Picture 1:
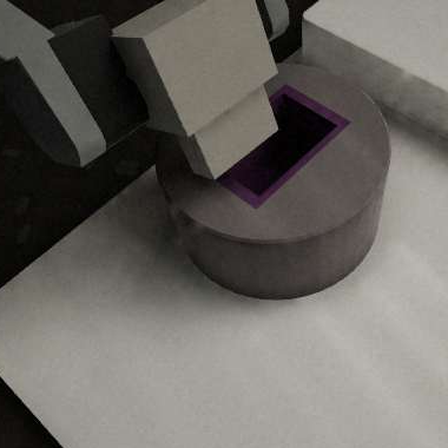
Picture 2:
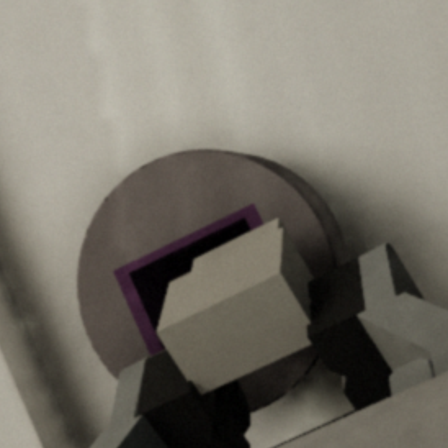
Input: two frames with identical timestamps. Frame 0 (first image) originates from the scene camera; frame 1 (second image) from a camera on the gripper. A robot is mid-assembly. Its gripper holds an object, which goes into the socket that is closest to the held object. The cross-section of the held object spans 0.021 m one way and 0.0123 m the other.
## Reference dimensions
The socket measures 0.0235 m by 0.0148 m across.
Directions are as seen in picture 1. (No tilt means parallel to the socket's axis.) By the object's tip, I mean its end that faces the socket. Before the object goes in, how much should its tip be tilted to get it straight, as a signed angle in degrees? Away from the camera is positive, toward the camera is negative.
+20.2°
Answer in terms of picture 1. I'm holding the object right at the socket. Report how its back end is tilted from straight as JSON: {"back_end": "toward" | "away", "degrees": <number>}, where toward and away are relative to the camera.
{"back_end": "away", "degrees": 20.2}
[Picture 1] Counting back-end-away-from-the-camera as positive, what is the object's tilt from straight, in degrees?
20.2 degrees
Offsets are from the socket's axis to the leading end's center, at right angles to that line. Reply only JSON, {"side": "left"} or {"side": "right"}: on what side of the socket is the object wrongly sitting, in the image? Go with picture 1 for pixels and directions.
{"side": "left"}
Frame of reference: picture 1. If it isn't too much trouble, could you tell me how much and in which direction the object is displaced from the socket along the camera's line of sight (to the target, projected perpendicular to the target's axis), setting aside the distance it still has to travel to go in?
7.4 mm toward the camera
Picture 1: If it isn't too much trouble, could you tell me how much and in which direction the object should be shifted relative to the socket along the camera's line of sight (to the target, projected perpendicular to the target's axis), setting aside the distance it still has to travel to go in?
7.4 mm away from the camera
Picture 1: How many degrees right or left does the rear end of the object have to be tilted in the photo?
11.7° right.
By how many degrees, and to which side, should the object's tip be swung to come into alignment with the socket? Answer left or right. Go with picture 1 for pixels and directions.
11.7 degrees, left
